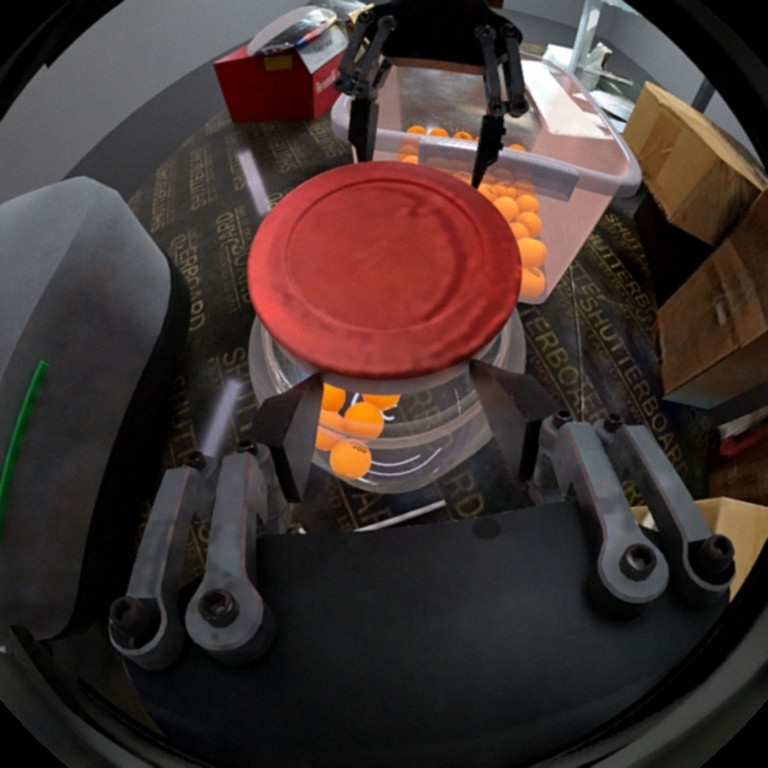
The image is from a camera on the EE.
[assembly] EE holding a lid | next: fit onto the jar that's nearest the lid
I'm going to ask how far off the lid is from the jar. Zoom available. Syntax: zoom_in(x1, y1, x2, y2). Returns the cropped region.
zoom_in(140, 30, 610, 500)
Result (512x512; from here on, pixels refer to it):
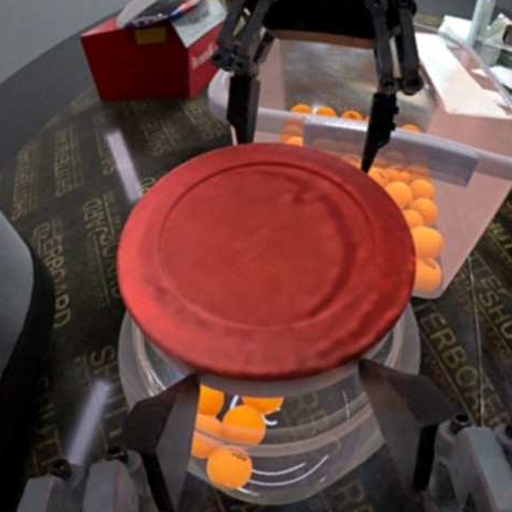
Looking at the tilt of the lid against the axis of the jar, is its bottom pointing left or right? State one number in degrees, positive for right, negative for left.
-0.7
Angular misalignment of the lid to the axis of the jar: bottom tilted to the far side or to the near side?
Far side
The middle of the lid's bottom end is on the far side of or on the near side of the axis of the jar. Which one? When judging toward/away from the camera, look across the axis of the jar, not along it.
Far side
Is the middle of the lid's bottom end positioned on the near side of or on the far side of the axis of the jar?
Far side
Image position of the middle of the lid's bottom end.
(266, 261)
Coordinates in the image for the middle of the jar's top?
(267, 298)
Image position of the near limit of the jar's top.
(272, 438)
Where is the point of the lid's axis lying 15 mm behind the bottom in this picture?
(266, 241)
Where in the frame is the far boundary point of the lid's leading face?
(262, 171)
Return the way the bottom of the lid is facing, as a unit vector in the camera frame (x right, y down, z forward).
[0.01, 0.29, 0.96]
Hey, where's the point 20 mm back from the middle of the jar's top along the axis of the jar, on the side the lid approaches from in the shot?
(266, 273)
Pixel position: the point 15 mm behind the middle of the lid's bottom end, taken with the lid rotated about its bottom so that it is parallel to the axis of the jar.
(265, 239)
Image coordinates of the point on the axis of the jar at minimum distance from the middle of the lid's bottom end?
(266, 276)
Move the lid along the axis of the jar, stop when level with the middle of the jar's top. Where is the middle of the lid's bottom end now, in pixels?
(267, 284)
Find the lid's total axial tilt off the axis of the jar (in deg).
4.2
